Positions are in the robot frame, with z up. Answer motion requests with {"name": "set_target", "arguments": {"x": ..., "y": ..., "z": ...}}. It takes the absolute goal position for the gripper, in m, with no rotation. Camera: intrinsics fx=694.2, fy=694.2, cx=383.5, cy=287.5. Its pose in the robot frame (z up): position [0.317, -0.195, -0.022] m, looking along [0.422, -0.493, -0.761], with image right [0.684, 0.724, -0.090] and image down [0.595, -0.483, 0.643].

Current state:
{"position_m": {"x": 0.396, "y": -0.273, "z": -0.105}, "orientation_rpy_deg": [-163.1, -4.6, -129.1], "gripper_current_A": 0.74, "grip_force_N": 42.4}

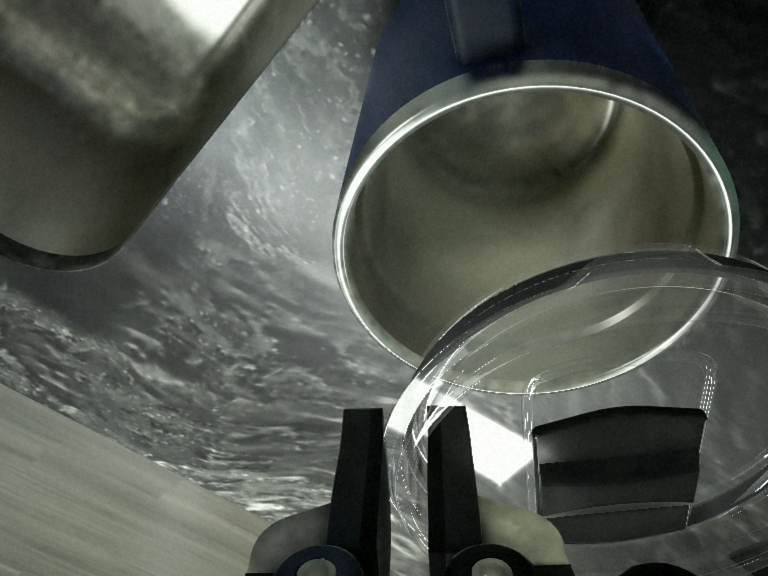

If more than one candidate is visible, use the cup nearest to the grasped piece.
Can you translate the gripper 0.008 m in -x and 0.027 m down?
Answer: {"name": "set_target", "arguments": {"x": 0.388, "y": -0.273, "z": -0.132}}

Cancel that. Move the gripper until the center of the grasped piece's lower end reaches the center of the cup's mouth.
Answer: {"name": "set_target", "arguments": {"x": 0.379, "y": -0.278, "z": -0.137}}

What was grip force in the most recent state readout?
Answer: 42.4 N
